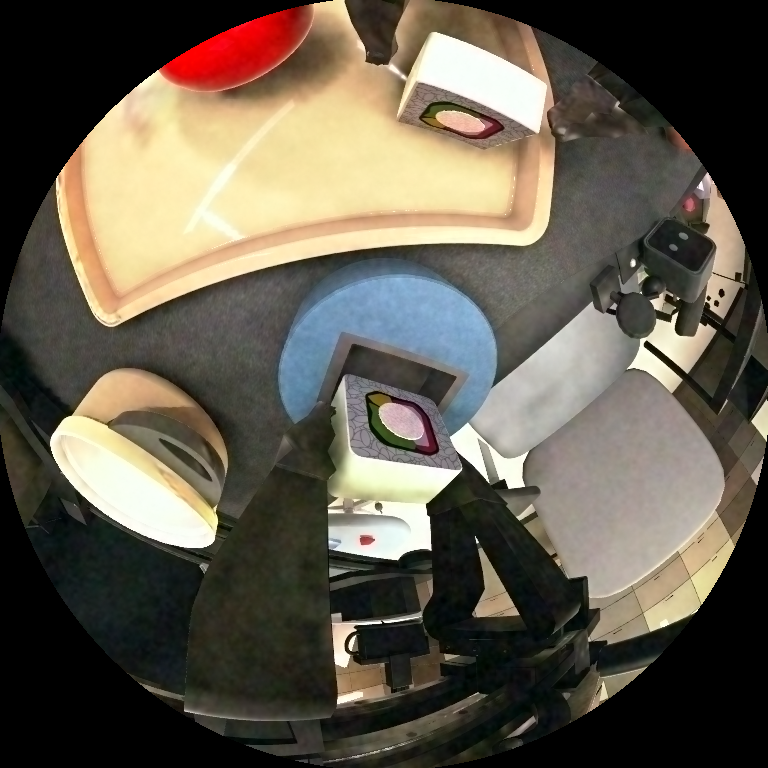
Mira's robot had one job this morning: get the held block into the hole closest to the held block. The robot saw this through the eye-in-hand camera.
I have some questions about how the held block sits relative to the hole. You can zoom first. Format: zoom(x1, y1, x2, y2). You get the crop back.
zoom(250, 330, 500, 580)
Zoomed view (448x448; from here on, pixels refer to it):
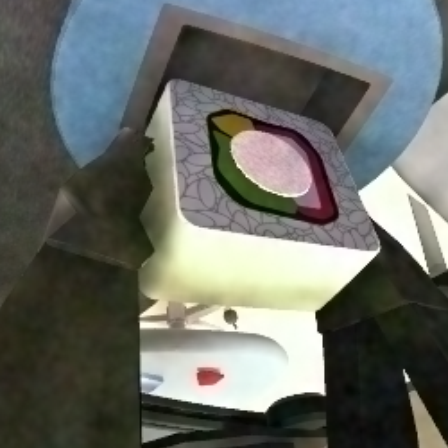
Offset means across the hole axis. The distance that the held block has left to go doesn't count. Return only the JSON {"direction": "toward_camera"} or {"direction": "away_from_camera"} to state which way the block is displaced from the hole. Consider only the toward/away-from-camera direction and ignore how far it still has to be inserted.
{"direction": "away_from_camera"}
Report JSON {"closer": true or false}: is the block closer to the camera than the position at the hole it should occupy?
{"closer": false}
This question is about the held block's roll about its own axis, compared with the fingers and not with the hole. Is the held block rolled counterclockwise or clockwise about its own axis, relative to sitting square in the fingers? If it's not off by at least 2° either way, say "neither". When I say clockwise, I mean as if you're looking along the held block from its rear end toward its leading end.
counterclockwise
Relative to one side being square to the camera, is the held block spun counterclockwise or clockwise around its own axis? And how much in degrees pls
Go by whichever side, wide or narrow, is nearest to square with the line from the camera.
clockwise, 34°
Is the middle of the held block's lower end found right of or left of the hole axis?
left
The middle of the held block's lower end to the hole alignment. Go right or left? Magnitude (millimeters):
right, 7.0 mm
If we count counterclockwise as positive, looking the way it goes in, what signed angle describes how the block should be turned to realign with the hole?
2°
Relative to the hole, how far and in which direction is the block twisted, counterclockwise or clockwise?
It's twisted 2° clockwise.
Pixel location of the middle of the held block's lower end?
[232, 138]
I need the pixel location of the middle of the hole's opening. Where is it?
[258, 106]
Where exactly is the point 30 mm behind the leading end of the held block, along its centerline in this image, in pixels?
[256, 253]
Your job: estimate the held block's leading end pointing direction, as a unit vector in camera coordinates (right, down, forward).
[-0.15, -0.59, 0.79]
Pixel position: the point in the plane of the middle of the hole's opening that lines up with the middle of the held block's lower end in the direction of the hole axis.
[230, 131]
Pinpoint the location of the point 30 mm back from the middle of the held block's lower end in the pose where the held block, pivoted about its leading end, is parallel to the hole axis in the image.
[256, 254]
